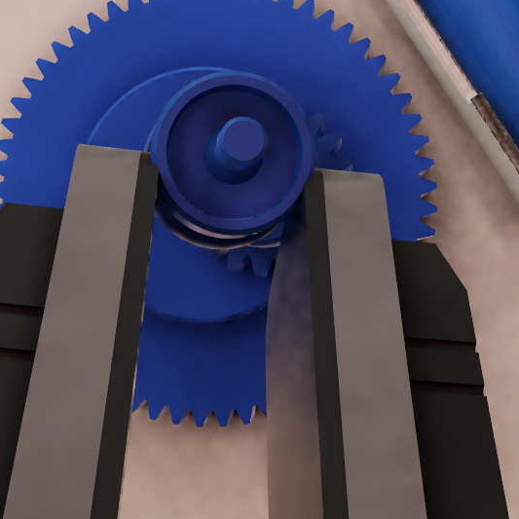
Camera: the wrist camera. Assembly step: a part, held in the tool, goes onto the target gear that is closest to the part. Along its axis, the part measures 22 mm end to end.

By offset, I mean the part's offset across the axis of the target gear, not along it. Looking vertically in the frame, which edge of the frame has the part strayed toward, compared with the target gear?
The bottom edge

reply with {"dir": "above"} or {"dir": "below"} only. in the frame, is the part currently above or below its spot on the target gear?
{"dir": "below"}

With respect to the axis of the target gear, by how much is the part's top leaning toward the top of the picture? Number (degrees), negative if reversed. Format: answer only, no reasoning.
0.8

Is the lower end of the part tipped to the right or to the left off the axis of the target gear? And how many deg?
left, 9.6 deg

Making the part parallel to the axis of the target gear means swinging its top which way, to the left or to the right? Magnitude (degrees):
left, 9.6 deg
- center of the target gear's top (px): (258, 176)
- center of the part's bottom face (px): (220, 171)
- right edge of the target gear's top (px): (327, 176)
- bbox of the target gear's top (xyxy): [190, 108, 326, 245]
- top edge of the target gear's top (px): (258, 108)
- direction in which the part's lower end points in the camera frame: [-0.15, 0.07, 0.99]
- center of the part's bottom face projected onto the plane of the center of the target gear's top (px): (239, 190)
